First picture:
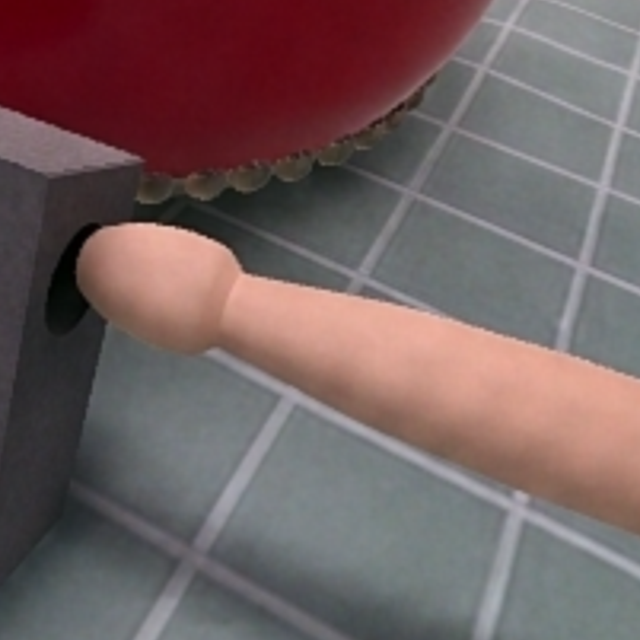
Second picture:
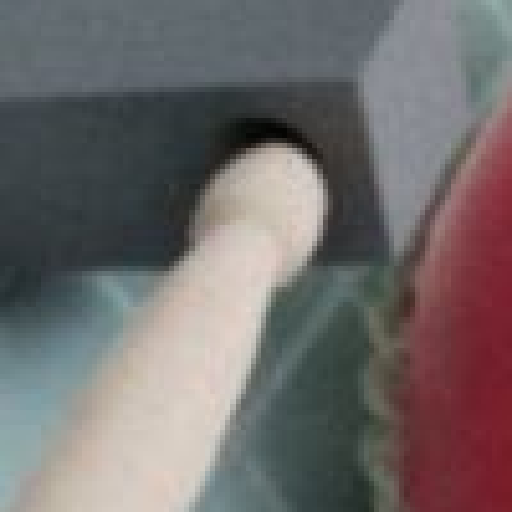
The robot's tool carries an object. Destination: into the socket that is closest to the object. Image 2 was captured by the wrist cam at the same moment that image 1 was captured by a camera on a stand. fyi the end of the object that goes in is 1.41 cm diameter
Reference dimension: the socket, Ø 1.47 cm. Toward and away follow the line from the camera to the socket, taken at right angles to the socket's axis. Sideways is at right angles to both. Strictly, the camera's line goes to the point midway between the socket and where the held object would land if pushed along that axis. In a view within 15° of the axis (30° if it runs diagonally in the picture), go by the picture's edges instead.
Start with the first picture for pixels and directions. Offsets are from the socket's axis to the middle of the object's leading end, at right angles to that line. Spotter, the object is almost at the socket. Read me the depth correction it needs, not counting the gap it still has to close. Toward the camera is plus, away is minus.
-2 mm

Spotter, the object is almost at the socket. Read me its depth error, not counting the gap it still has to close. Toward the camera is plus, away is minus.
+2 mm

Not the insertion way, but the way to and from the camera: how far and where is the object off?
2 mm too close to the camera

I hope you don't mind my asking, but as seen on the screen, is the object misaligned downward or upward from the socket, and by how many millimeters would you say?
Upward, 3 mm

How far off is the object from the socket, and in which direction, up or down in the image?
3 mm up
